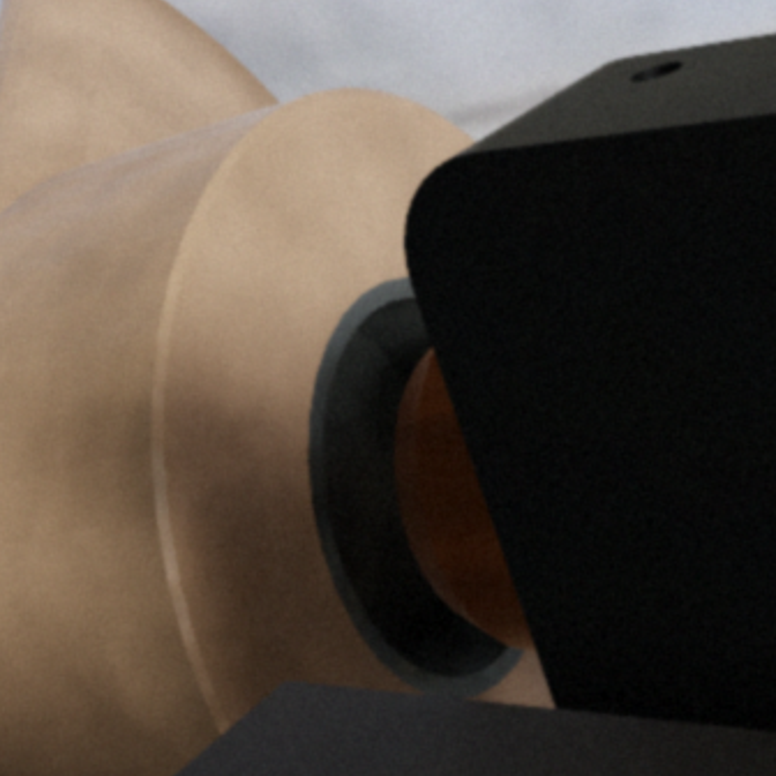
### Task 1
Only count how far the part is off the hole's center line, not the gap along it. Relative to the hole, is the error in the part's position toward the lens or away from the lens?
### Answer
Away from the lens
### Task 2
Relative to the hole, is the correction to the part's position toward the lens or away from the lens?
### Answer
Toward the lens
